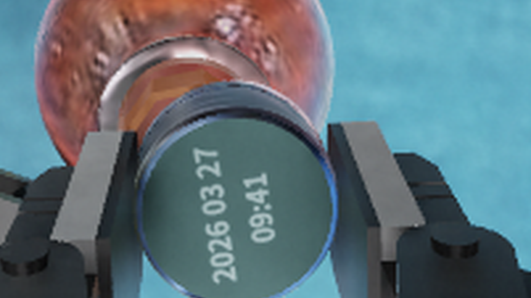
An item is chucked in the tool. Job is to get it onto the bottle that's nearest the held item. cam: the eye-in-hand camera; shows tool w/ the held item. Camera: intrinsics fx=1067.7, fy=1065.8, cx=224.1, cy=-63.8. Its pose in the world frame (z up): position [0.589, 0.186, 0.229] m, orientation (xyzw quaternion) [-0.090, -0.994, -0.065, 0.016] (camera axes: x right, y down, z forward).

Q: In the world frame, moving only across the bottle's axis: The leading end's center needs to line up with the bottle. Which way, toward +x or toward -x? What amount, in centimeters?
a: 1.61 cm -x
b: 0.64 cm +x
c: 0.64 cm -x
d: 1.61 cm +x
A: b
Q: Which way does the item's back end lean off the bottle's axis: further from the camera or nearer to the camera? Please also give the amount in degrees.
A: 1° nearer
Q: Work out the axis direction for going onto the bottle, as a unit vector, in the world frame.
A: [0.00, 0.00, -1.00]
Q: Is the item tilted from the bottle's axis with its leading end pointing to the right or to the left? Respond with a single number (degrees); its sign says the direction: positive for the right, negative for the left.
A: 0
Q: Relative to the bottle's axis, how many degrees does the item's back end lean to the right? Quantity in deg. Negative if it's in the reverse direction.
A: 0
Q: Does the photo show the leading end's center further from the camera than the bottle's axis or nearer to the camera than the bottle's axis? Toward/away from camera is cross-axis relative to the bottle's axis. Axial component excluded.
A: Nearer
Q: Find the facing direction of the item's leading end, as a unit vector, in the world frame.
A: [0.00, 0.02, -1.00]
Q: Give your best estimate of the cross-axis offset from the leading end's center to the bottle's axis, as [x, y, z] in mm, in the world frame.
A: [6.4, 2.0, 0.0]
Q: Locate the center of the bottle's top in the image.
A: (190, 150)
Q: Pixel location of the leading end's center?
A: (231, 174)
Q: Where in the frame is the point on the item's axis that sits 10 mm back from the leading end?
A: (235, 197)
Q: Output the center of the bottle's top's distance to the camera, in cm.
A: 18.3 cm
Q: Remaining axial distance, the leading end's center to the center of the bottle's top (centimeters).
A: 2.07 cm
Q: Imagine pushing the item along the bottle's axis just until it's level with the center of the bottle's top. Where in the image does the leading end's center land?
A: (225, 131)
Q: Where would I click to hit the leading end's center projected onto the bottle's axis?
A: (192, 194)
